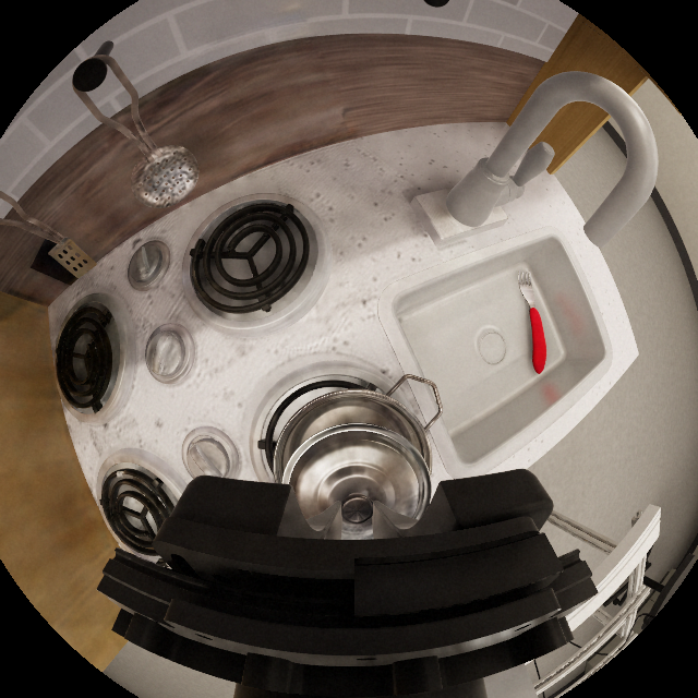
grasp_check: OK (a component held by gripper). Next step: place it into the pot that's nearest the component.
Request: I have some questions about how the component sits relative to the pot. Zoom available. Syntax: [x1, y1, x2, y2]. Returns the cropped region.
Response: [220, 310, 500, 590]
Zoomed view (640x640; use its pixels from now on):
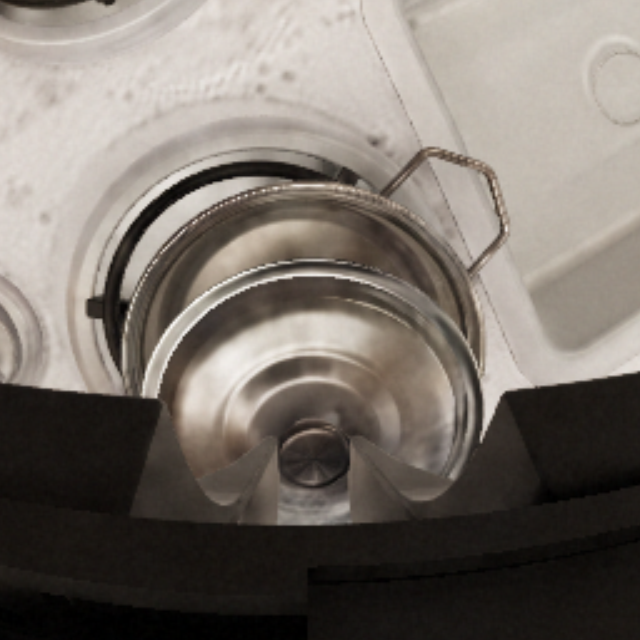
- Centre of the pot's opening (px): (307, 365)
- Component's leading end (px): (312, 424)
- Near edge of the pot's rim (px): (269, 192)
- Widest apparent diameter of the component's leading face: 343 px
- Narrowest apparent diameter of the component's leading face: 302 px
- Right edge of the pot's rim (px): (478, 321)
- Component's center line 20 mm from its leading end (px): (313, 456)
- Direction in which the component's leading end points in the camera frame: [0.02, 0.12, 0.99]
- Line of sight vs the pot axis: 18 degrees
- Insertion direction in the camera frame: [-0.06, 0.12, 0.99]
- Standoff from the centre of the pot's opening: 5.8 mm
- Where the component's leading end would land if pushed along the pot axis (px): (310, 415)
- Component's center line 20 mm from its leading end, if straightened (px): (319, 455)
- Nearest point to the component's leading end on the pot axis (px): (309, 372)

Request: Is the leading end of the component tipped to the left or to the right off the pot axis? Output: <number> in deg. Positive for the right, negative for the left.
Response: 4

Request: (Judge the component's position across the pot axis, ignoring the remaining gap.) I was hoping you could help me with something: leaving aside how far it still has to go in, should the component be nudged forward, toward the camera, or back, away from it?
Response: forward

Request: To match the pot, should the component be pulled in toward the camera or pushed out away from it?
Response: Pulled in
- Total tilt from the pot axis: 4 degrees
